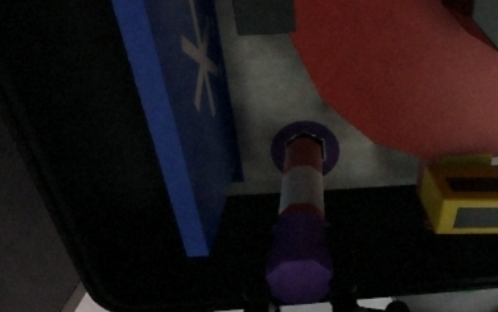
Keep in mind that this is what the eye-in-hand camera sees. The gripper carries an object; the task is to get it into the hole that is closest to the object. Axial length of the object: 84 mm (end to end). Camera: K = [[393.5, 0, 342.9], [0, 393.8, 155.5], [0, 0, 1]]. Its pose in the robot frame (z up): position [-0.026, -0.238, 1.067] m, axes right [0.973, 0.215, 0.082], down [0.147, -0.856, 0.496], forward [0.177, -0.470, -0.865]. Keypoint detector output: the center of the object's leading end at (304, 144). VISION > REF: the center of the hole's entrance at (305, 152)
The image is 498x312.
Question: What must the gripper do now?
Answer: Shift the object 0.0058 m away from the camera. Then slide it straight in.
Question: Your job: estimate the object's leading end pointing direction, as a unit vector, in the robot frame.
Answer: [0.01, 0.01, -1.00]
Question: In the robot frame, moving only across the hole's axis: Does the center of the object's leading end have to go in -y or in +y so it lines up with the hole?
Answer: -y
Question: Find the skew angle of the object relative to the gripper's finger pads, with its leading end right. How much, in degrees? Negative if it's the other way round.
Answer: 0
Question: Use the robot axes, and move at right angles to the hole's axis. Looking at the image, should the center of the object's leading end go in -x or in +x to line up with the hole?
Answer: +x
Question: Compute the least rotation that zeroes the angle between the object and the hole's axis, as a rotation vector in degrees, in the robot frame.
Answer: [0, 1, 0]
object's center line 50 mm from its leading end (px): (302, 210)
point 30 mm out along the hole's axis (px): (305, 187)
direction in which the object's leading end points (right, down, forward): [-0.07, -0.50, 0.86]
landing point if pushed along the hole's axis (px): (304, 141)
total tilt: 1 degree
